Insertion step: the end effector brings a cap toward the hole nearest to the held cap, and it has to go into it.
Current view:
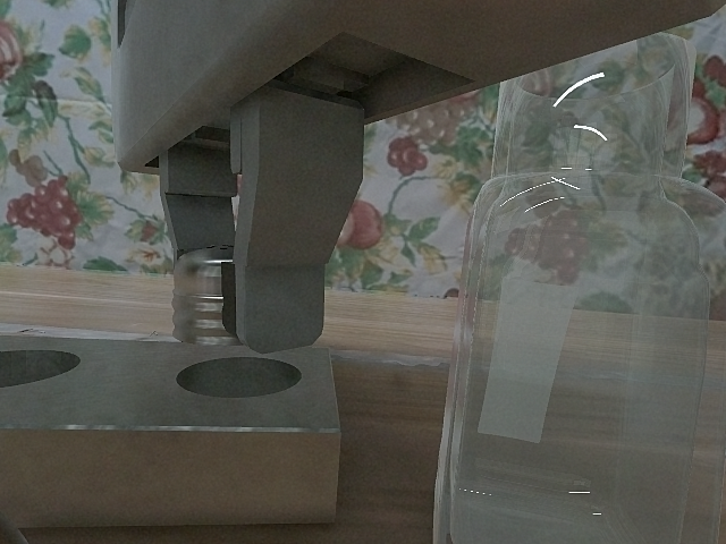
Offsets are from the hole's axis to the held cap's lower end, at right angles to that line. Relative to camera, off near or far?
Near
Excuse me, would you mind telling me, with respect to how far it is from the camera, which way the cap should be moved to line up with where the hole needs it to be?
Farther from the camera
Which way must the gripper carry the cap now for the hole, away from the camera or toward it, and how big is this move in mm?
Away from the camera, 4.0 mm.
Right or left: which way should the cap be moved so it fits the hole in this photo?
right
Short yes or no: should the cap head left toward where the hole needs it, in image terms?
No
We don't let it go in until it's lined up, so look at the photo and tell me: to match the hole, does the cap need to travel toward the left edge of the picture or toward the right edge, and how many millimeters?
Toward the right edge, 1.1 mm
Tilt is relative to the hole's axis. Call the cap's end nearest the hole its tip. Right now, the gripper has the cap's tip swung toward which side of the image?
Right
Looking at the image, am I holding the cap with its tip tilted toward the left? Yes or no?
No
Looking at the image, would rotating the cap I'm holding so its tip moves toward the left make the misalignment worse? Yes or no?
No
